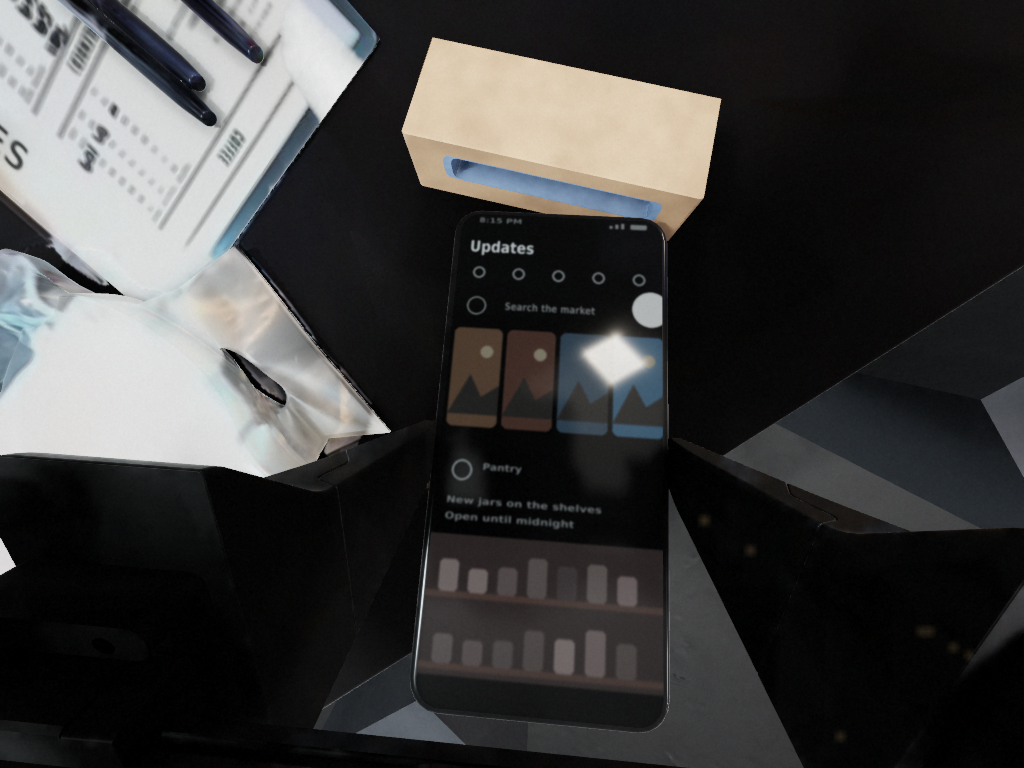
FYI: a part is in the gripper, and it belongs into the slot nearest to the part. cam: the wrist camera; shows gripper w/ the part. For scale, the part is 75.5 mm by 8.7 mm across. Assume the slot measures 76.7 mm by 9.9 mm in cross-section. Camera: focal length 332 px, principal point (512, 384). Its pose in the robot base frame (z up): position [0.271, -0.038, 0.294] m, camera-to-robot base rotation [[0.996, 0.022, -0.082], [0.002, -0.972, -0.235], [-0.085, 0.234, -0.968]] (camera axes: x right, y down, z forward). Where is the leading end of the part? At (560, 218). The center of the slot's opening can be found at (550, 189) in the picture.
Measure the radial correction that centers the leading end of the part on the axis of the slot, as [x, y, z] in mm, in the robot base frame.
[-6.1, 0.9, -1.2]
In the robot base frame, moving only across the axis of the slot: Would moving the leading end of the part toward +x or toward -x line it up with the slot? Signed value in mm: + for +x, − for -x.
-6.1
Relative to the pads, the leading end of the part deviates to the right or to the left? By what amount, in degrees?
0 deg
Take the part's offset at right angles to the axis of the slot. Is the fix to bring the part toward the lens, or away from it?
Away from the lens, 1.5 mm.
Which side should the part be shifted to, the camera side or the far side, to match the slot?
The far side, 1.5 mm.
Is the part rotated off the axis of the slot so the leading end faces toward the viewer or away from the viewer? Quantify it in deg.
away, 1 deg
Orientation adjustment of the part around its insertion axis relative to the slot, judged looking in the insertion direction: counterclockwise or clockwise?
clockwise
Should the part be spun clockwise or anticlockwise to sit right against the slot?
clockwise
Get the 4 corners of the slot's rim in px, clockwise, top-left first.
(449, 157), (656, 203), (645, 220), (454, 177)
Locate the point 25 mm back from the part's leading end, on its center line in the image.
(557, 282)
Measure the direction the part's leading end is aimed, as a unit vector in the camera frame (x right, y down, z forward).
[0.07, -0.99, 0.16]
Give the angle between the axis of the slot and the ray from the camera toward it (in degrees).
51 deg
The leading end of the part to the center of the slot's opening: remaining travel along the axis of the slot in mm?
11.7 mm
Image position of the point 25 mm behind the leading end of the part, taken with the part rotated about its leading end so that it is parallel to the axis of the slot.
(545, 281)
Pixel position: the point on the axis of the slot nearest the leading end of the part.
(543, 217)
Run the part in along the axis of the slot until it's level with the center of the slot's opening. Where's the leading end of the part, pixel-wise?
(566, 190)
